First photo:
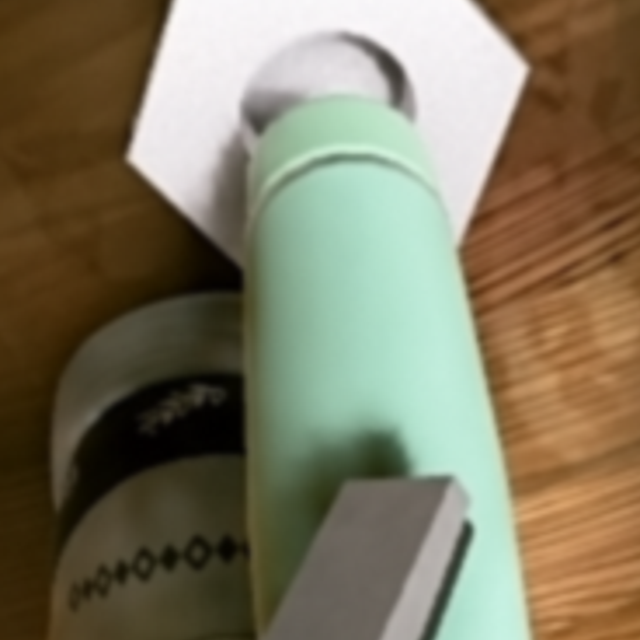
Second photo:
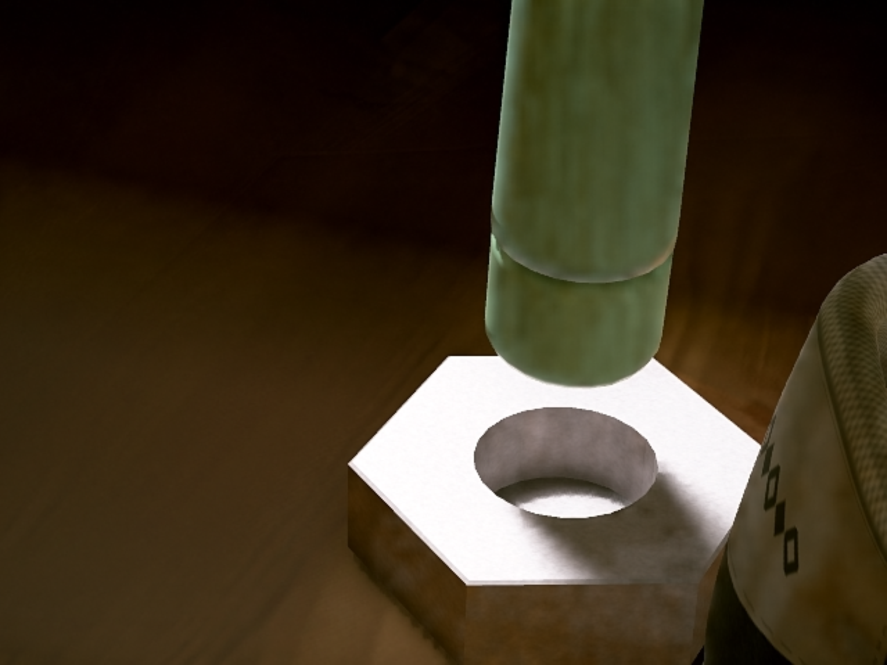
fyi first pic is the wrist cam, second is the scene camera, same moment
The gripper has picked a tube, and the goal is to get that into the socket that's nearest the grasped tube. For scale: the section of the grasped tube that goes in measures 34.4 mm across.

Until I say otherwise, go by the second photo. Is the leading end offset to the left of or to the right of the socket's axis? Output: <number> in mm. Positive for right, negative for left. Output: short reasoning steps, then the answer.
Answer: Leading end at [572, 337], socket at [565, 460]
Gap along the axis ≈ 30.3 mm
Pushed straight in, it lands at [563, 460]
Its miss has a component of 1.9 px left
Scale that way ≈ 4.92 px/mm
Offset = 1.9 / 4.92 = 0.4 mm
Final answer: -0.4
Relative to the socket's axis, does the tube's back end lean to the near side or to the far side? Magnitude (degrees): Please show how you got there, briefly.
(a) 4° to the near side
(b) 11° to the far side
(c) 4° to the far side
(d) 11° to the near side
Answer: Leading end at [572, 337]
50 mm back along its center line: [595, 121]
If it were straight, that would be at [587, 112]
The difference has a component of 7.9 px to the near side
At about 2.59 px/mm, that's 7.9 / 2.59 = 3.1 mm
Its back end leans asin(3.1 / 50) = 4° that way, so its leading end points to the far side
Final answer: a
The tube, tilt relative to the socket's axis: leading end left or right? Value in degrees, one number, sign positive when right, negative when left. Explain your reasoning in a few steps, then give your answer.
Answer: Leading end at [572, 337]
50 mm back along its center line: [595, 121]
If it were straight, that would be at [587, 112]
The difference has a component of 7.8 px right
At about 5.44 px/mm, that's 7.8 / 5.44 = 1.4 mm
Its back end leans asin(1.4 / 50) = 2° that way, so its leading end points left
Final answer: -2
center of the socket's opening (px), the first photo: [328, 115]
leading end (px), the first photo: [339, 173]
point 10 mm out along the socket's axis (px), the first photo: [332, 133]
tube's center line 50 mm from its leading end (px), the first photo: [357, 325]
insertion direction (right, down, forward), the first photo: [-0.07, -0.33, 0.94]
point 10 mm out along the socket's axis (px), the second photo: [568, 420]
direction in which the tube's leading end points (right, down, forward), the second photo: [-0.05, 0.79, 0.61]
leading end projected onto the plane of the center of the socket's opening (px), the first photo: [326, 114]
